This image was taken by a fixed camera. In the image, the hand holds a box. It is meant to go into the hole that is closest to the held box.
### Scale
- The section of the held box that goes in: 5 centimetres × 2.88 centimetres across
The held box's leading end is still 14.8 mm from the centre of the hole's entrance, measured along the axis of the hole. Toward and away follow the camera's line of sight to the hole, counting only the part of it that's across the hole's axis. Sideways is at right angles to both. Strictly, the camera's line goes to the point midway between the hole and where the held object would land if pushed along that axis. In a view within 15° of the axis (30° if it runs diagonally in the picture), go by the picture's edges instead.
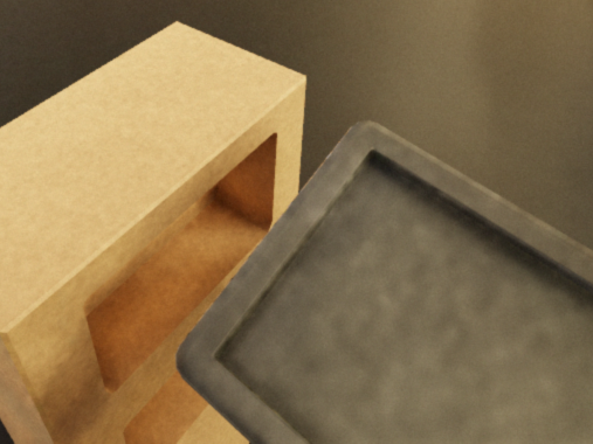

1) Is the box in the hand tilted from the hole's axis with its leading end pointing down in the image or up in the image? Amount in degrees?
4° up

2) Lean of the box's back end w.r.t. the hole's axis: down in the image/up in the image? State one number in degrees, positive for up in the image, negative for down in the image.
-4
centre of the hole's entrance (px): (196, 257)

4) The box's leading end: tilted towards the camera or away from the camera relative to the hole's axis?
towards

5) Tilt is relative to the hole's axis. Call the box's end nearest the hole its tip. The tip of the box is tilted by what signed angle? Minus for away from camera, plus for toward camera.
+6°
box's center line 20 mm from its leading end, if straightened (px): (382, 321)
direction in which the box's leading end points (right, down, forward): [-0.75, -0.49, 0.44]

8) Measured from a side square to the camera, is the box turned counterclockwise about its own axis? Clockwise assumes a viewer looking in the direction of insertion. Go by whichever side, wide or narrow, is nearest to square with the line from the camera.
no

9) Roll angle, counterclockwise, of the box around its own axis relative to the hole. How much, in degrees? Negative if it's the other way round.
20

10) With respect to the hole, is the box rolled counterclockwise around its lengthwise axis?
yes

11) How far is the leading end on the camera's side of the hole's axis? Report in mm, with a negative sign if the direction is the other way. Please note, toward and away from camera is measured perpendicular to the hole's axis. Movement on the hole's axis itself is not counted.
4.6

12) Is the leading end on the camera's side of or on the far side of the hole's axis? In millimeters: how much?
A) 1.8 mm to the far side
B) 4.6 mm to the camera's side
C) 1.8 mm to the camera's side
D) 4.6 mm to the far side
B
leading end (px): (276, 254)
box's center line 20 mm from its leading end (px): (378, 330)
